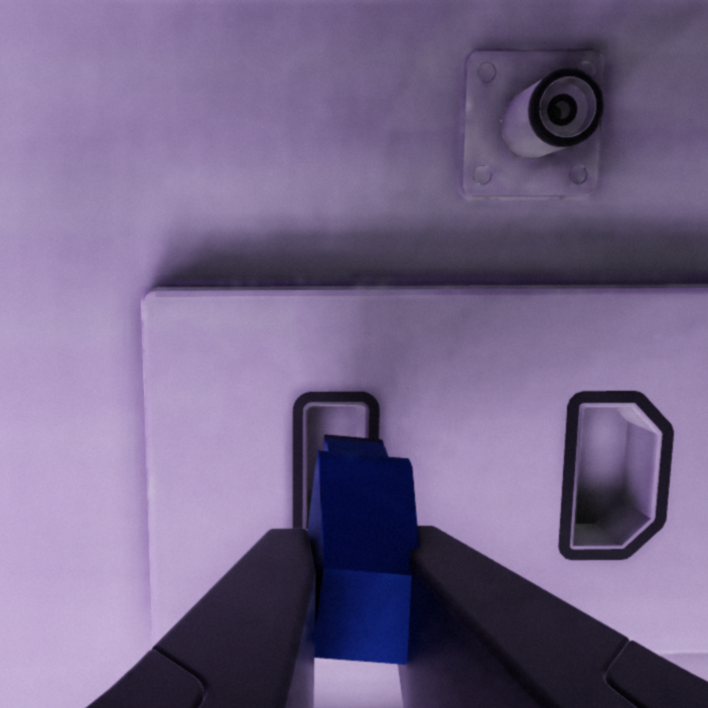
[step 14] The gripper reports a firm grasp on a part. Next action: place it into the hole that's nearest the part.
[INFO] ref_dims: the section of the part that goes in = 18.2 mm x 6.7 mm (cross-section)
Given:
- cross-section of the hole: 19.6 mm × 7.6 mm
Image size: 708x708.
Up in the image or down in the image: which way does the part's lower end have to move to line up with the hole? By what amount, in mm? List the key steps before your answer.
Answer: Leading end at (343, 510), hole at (335, 480)
Gap along the axis ≈ 15.4 mm
Pushed straight in, it lands at (333, 482)
Its miss has a component of 2.9 px down in the image
Scale that way ≈ 7.47 px/mm
Offset = 2.9 / 7.47 = 0.4 mm
So: 0.4 mm up

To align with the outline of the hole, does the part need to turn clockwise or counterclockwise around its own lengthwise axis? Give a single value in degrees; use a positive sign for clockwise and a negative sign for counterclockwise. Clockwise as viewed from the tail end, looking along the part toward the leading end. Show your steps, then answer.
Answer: Across its leading end, its midline runs from (314, 508) to (371, 512)
Matched to the hole, that would run from (314, 510) to (371, 510)
So it's rolled about 6° clockwise
So: -6

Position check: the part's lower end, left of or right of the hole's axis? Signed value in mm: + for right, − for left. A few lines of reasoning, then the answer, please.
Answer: Leading end at (343, 510), hole at (335, 480)
Gap along the axis ≈ 15.4 mm
Pushed straight in, it lands at (333, 482)
Its miss has a component of 1.9 px left
Scale that way ≈ 7.62 px/mm
Offset = 1.9 / 7.62 = 0.2 mm
So: -0.2

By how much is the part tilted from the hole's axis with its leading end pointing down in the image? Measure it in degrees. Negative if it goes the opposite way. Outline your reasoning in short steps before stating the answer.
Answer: Leading end at (343, 510)
20 mm back along its center line: (360, 590)
If it were straight, that would be at (360, 558)
The difference has a component of 32.8 px down in the image
At about 9.7 px/mm, that's 32.8 / 9.7 = 3.4 mm
Its tail end leans asin(3.4 / 20) = 10° that way, so its leading end points up in the image
So: -10

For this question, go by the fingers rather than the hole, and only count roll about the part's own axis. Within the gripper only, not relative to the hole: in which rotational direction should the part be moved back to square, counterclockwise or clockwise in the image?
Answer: Counterclockwise

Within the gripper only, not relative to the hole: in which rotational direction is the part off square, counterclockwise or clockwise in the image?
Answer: Clockwise
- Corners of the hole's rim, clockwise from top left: (306, 405), (365, 405), (362, 551), (306, 552)
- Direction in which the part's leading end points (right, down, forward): [-0.02, -0.40, 0.92]
